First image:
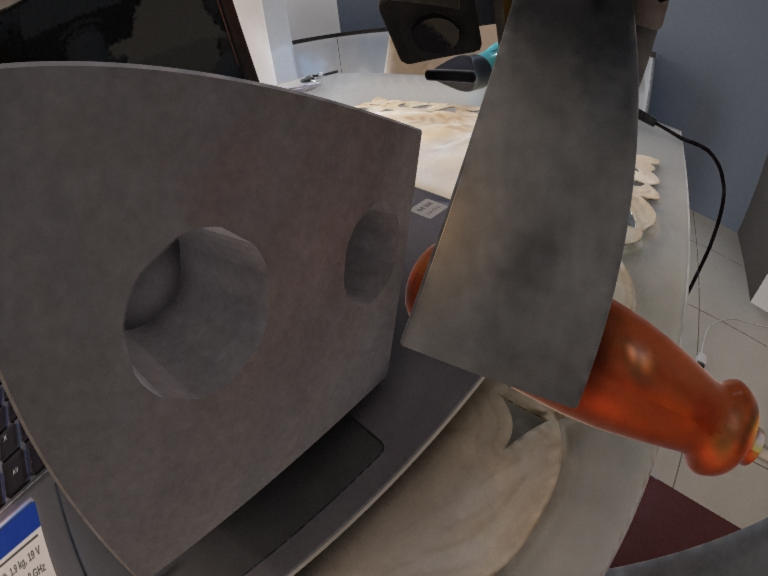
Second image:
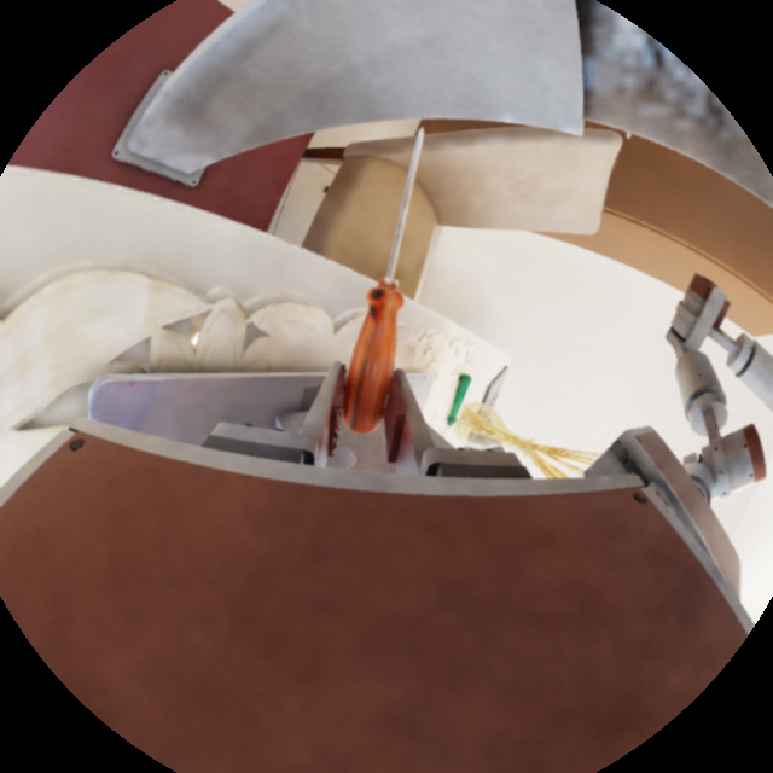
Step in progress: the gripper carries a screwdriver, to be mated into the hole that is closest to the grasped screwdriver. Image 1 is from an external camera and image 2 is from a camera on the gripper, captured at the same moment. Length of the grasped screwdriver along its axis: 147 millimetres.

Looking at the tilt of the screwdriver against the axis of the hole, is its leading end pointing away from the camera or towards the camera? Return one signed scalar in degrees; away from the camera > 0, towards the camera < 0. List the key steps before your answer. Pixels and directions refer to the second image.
If it were straight, the screwdriver would be seen about 56° from end-on
It's seen about 66° from end-on
Its back end leans 66 - 56 = 10° away from the camera, so its leading end points towards the camera
Final answer: -10

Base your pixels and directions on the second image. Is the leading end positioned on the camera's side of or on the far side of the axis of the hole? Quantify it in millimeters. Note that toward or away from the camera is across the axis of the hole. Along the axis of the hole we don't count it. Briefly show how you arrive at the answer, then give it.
The second image: leading end at x=359, y=430, hole at x=331, y=456
The first image: leading end at x=418, y=273, hole at x=374, y=255
Let g be the gap along the axis, d the offset away from the second image's camera, and s the offset to the right in the second image
s ≈ 11.2 mm
In the second image it looks 13.8 mm out along the axis: 0.77 g + 0.63 d - 0.03 s = 13.8
In the first image it looks 1.1 mm across the axis (down is positive): 0.97 d - 0.23 s = 1.1
Solving: g = 15.3 mm, d = 3.8 mm
Final answer: far side, 3.8 mm

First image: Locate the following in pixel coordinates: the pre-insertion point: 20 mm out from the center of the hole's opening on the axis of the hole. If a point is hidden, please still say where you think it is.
x=459, y=278

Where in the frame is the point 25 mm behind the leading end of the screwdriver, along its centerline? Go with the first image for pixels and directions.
x=550, y=338

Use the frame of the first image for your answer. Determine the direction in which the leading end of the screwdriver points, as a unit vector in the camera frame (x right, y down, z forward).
[-0.80, -0.42, 0.43]

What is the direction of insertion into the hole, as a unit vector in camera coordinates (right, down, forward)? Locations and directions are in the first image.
[-0.87, -0.27, 0.41]

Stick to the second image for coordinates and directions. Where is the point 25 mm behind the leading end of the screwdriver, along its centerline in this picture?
x=369, y=379

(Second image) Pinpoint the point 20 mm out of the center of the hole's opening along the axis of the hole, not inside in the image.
x=336, y=422

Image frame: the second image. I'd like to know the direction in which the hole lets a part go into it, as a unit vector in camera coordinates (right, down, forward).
[-0.20, 0.89, 0.41]

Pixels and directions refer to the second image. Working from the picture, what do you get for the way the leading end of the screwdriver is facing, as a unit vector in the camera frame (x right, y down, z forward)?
[-0.20, 0.95, 0.26]

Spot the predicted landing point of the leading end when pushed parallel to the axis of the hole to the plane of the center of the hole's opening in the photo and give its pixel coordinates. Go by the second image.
x=355, y=455

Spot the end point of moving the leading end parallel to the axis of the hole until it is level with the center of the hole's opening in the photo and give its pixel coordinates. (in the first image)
x=346, y=253

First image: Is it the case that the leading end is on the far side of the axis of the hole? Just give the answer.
no
